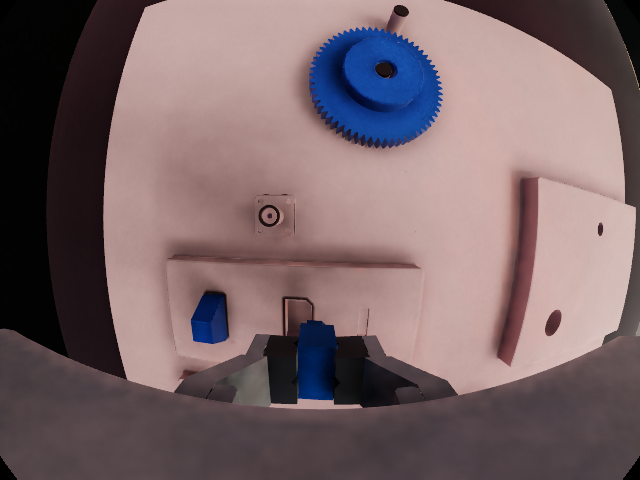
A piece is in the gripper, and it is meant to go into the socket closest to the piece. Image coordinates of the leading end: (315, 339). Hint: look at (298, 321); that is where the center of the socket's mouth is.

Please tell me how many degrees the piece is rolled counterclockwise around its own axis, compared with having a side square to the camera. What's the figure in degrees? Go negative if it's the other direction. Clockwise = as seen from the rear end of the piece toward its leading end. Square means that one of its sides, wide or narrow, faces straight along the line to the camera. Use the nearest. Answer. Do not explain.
-3

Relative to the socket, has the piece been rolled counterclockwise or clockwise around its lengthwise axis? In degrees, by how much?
2 deg clockwise

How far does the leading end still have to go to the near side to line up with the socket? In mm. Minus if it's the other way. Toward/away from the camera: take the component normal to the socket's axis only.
+3

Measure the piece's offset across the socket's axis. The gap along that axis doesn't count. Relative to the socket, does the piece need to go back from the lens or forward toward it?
Forward toward the lens, 3 mm.

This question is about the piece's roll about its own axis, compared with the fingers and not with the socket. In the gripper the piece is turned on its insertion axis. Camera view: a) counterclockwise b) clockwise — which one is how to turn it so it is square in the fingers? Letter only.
a

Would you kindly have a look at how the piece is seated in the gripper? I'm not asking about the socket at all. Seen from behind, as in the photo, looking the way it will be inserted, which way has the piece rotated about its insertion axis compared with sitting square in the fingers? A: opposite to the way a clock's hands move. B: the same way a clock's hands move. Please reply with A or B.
B

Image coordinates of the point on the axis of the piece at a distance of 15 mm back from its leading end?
(315, 358)

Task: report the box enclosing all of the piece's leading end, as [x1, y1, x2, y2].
[305, 320, 326, 356]

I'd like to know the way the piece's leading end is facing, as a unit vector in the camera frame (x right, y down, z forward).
[-0.01, -0.11, 0.99]

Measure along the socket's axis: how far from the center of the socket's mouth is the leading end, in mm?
10 mm

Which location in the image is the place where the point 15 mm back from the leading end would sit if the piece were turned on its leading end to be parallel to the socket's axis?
(316, 358)

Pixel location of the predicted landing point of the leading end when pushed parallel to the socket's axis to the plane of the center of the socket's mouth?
(315, 328)

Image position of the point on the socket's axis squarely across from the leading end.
(296, 331)
